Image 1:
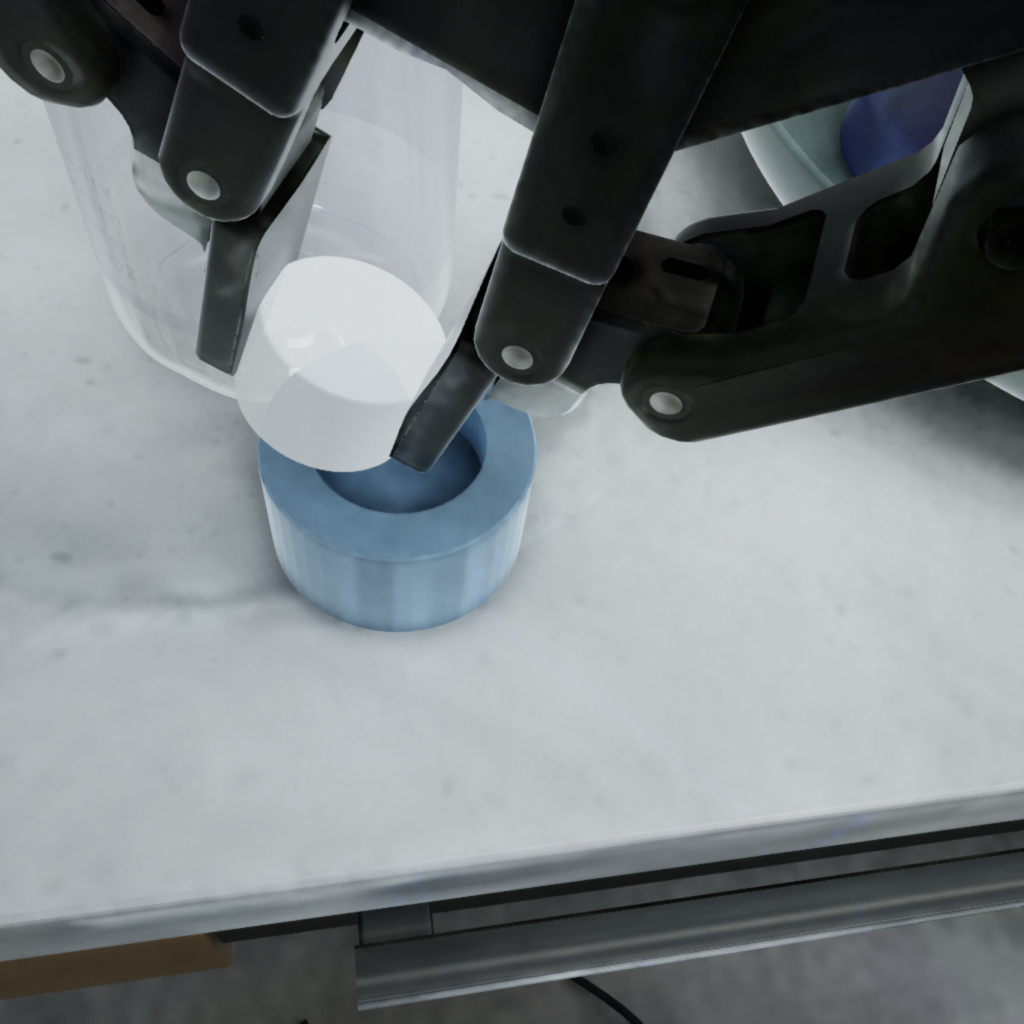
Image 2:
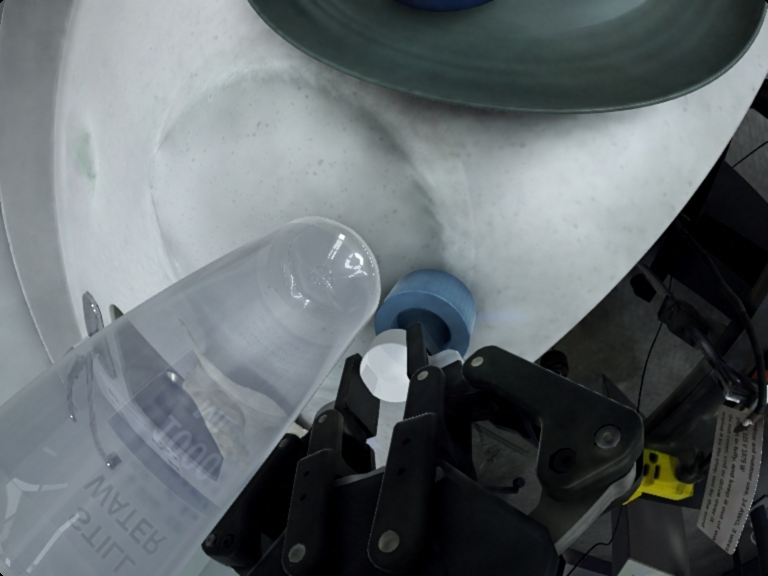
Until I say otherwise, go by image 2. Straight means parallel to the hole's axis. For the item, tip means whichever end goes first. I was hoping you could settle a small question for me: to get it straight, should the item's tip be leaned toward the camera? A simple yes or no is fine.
Yes

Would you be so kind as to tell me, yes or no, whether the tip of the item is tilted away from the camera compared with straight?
Yes

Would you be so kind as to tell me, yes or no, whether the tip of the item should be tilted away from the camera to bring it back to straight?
No

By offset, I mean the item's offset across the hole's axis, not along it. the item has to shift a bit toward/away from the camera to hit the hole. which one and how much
toward, 10.9 mm

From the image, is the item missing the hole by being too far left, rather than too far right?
Yes

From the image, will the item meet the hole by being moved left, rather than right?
No

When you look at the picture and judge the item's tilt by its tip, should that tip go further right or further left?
The tip should go further right.

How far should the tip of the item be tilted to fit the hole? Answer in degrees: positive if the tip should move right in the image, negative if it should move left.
+5°

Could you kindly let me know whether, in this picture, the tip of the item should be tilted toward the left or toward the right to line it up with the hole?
The tip should be tilted toward the right.
